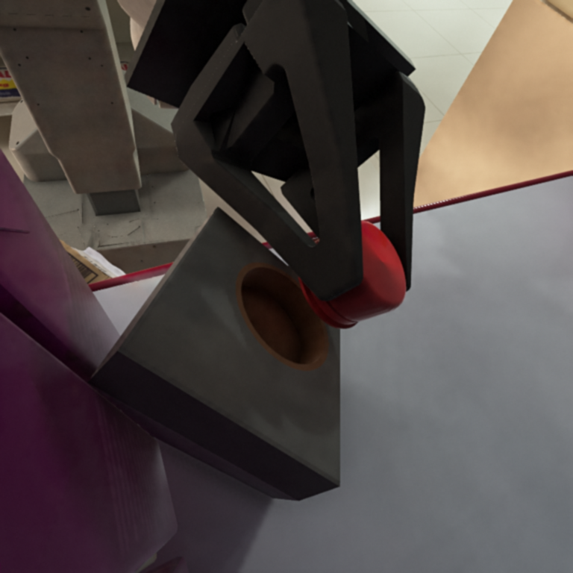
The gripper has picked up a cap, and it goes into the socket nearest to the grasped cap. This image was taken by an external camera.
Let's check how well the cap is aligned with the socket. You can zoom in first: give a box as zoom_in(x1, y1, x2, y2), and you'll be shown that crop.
zoom_in(190, 170, 440, 420)
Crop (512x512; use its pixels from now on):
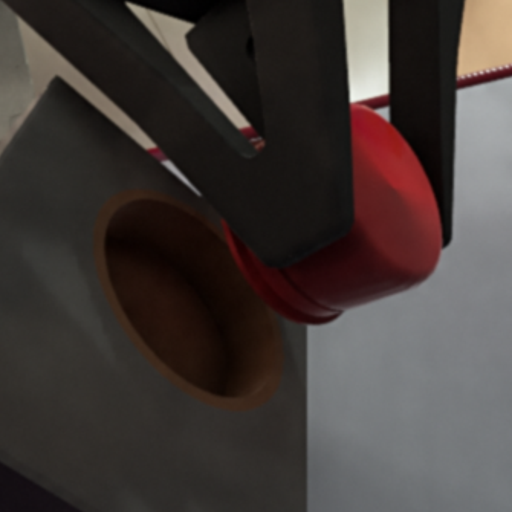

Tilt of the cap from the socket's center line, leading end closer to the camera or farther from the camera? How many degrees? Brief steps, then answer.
If it were straight, the cap would be seen about 66° from end-on
It's seen about 56° from end-on
Its back end leans 66 - 56 = 10° closer to the camera, so its leading end points farther from the camera
=> farther, 10°

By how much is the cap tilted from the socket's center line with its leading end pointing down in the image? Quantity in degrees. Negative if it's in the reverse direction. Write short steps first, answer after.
Leading end at [286, 232]
20 mm back along its center line: [387, 186]
If it were straight, that would be at [381, 161]
The difference has a component of 23.7 px down in the image
At about 6.6 px/mm, that's 23.7 / 6.6 = 3.6 mm
Its back end leans asin(3.6 / 20) = 10° that way, so its leading end points up in the image
=> -10

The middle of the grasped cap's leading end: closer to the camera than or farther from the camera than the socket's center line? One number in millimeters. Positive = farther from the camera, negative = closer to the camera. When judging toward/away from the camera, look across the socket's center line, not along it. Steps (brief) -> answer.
Leading end at [286, 232], socket at [195, 292]
Gap along the axis ≈ 16.4 mm
Pushed straight in, it lands at [219, 282]
Its miss has a component of 24.7 px farther from the camera
Scale that way ≈ 3.01 px/mm
Offset = 24.7 / 3.01 = 8.2 mm
=> 8.2

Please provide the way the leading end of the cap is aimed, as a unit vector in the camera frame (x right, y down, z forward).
[-0.68, 0.34, 0.65]

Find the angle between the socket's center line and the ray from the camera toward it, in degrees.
57°

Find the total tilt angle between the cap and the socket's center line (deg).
15°
